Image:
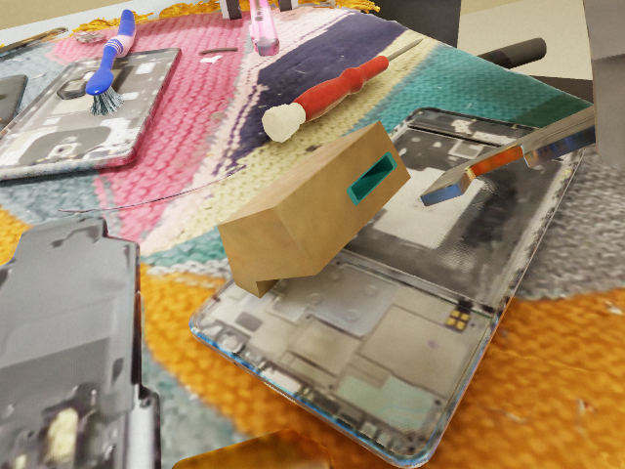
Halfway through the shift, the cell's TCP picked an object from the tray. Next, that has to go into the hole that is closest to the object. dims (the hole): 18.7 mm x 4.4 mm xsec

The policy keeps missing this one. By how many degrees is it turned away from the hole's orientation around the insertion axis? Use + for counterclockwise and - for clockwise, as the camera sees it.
-5°
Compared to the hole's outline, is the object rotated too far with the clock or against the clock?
with
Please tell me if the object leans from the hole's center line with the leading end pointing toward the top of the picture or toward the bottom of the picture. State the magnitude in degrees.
7° down
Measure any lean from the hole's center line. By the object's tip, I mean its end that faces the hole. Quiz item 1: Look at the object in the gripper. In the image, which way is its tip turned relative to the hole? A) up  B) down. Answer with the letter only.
B
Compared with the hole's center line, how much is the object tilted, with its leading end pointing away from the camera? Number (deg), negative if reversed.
-10
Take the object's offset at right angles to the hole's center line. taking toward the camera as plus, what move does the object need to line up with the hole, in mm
-5.1 mm
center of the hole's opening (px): (373, 177)
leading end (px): (431, 191)
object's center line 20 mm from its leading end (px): (513, 156)
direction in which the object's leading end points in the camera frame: [-0.69, 0.30, 0.66]
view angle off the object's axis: 64°
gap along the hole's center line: 21.0 mm
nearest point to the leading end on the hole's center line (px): (434, 157)
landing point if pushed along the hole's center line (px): (368, 207)
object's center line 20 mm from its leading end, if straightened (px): (511, 170)
